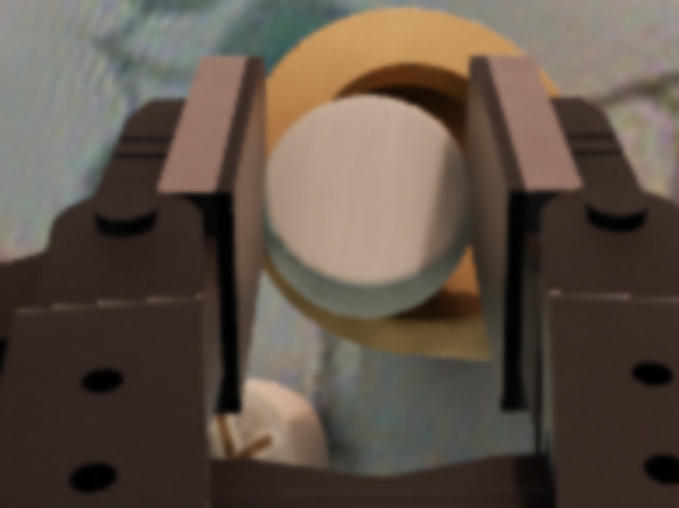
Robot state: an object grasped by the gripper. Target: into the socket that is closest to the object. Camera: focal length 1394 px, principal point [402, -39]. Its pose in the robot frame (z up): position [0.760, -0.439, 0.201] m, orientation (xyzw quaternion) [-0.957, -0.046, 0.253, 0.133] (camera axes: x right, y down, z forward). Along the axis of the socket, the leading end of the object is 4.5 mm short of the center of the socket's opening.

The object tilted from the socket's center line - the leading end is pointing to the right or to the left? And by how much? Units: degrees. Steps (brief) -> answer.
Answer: Leading end at [367, 222]
10 mm back along its center line: [367, 187]
If it were straight, that would be at [379, 187]
The difference has a component of 11.9 px to the left
At about 9.12 px/mm, that's 11.9 / 9.12 = 1.3 mm
Its tail end leans asin(1.3 / 10) = 7° that way, so its leading end points to the right
Answer: Right, 7°
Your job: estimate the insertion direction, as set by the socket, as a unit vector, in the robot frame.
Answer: [-0.54, -0.34, -0.77]
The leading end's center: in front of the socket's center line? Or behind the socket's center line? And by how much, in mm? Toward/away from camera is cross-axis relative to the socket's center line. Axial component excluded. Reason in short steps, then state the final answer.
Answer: Leading end at [367, 222], socket at [418, 155]
Gap along the axis ≈ 4.5 mm
Pushed straight in, it lands at [362, 236]
Its miss has a component of 95.8 px toward the viewer
Scale that way ≈ 7.64 px/mm
Offset = 95.8 / 7.64 = 12.5 mm
Answer: In front, 12.5 mm
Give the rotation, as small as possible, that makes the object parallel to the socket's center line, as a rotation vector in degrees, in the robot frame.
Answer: [-2, 7, -2]
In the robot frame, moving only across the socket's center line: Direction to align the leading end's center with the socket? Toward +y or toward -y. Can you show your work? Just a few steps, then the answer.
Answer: Move to the right ≈ 3.0 mm, along [0.84, -0.20, -0.50]
Move away from the viewer ≈ 12.5 mm, along [-0.02, 0.92, -0.39]
y: 3.0 × -0.2 + 12.5 × 0.92 = 10.9 mm
Answer: +y
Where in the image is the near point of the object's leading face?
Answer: [332, 316]
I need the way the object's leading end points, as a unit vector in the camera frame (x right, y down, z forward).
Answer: [-0.02, 0.54, 0.84]
